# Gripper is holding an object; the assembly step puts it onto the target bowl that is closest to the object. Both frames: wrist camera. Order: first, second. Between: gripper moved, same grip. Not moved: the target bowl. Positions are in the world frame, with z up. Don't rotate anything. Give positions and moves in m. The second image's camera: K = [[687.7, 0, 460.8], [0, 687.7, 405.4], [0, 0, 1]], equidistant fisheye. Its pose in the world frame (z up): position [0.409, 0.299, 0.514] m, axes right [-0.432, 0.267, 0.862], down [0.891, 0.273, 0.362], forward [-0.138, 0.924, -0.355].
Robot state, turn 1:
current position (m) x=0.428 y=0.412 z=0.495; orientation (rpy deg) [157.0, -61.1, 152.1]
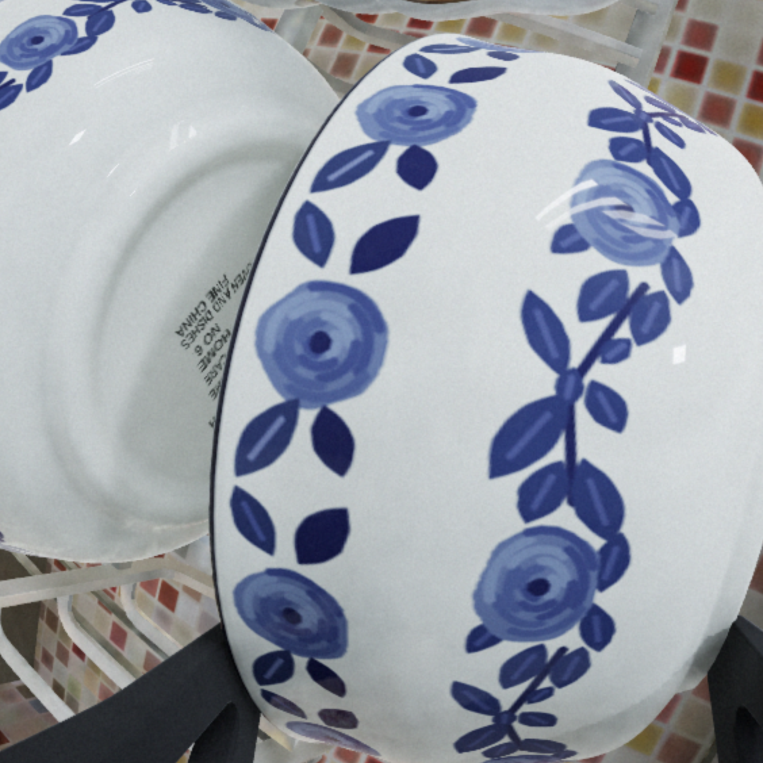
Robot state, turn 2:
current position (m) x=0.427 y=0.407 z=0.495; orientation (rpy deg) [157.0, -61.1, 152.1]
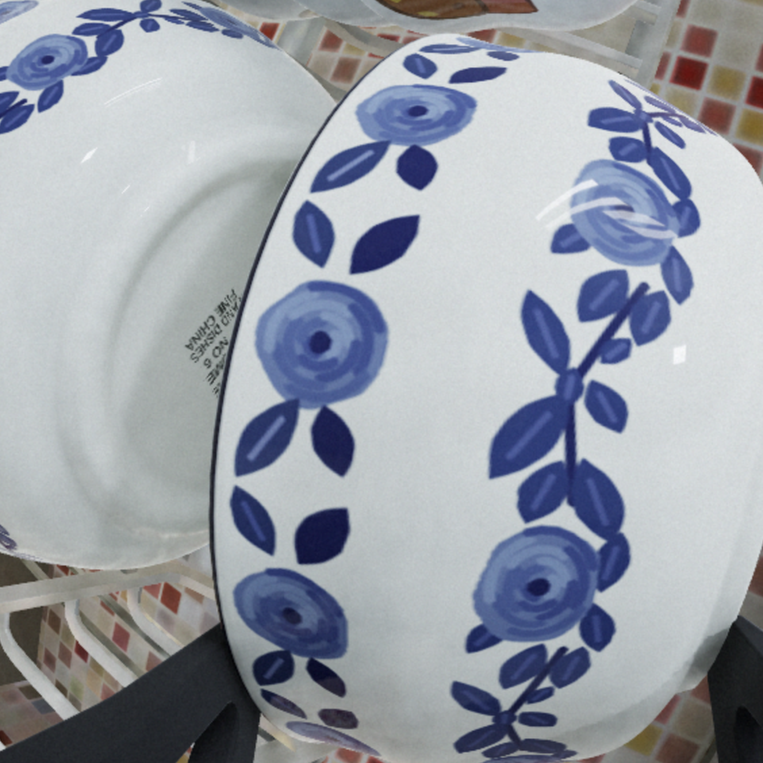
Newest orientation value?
[157.0, -61.1, 152.1]

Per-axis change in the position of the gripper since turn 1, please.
x=-0.001 y=-0.005 z=0.000

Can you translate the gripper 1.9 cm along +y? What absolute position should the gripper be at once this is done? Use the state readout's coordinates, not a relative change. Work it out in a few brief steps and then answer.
Now at x=0.427 y=0.407 z=0.495
Move by x=0.000 y=0.019 z=0.000
x: 0.427 + 0.000 = 0.427
y: 0.407 + 0.019 = 0.426
z: 0.495 + 0.000 = 0.495
Answer: x=0.427 y=0.426 z=0.495
